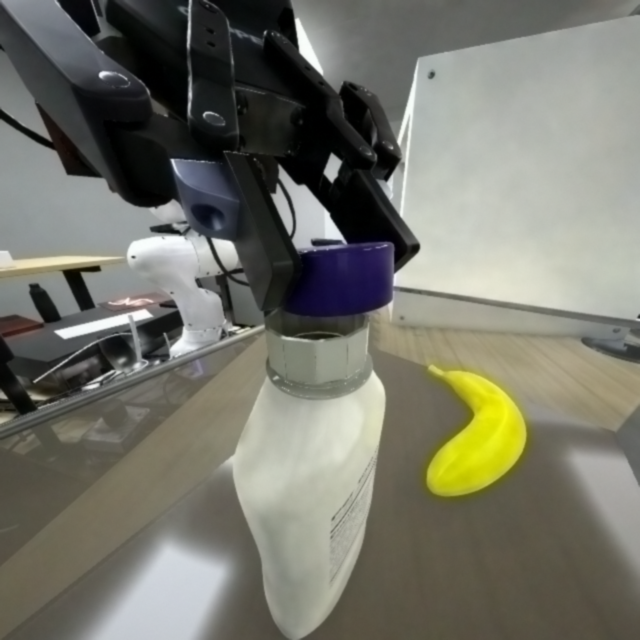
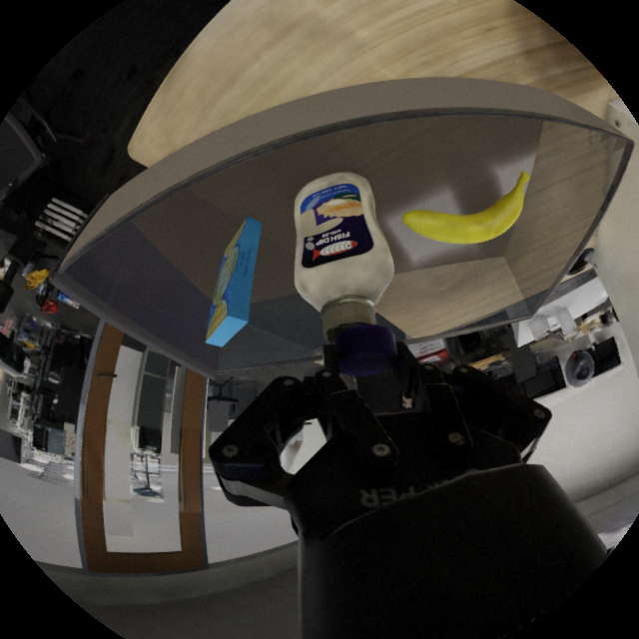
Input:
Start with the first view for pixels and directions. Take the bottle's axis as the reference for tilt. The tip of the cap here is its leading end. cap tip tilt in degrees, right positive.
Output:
2.9

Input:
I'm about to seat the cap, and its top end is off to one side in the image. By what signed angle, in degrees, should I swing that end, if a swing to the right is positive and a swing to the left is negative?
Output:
2.9°

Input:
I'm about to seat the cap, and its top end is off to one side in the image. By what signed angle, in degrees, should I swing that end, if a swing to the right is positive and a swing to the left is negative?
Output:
2.9°

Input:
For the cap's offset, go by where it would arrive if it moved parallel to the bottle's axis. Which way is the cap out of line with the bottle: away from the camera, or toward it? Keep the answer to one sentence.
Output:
It is out of line away from the camera.

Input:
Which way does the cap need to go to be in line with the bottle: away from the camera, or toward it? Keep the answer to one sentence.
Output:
It needs to go toward the camera.

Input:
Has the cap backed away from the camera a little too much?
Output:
Yes

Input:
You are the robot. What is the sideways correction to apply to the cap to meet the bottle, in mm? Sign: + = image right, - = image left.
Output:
-6 mm

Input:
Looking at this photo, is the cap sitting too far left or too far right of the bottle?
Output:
It's sitting too far right.

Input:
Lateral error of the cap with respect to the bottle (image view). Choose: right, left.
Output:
Right

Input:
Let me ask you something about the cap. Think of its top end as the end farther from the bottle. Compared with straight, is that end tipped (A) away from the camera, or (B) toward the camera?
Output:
A
